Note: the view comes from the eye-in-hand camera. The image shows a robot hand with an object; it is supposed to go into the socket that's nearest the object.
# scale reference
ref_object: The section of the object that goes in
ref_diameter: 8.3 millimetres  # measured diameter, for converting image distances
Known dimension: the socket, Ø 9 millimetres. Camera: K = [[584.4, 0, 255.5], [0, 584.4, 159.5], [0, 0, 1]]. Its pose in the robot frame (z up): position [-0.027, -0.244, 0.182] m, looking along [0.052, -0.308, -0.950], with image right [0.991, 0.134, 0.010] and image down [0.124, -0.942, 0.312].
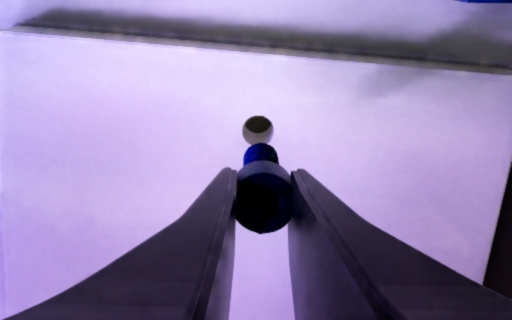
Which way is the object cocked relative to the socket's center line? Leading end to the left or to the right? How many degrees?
Right, 1 degree
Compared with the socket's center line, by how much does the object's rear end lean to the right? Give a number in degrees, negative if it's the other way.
-1
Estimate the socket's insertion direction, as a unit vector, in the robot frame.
[0.00, 0.00, -1.00]
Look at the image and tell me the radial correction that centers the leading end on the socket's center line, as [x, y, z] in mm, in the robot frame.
[0.1, -1.6, 0.0]
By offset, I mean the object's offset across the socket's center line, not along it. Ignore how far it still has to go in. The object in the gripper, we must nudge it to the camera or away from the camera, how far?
Away from the camera, 1.6 mm.
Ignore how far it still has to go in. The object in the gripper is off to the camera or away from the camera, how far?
To the camera, 1.6 mm.
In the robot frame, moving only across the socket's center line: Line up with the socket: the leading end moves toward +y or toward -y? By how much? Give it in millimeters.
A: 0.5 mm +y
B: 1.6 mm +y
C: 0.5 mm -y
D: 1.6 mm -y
D
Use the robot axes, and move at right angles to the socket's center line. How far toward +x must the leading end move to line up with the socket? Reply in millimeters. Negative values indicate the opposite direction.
+0.1
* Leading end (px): (260, 158)
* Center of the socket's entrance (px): (258, 131)
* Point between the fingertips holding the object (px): (259, 182)
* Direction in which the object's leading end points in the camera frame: [0.00, -0.32, 0.95]
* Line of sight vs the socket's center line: 15 degrees
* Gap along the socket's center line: 30.5 mm
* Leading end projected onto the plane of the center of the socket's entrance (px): (258, 125)
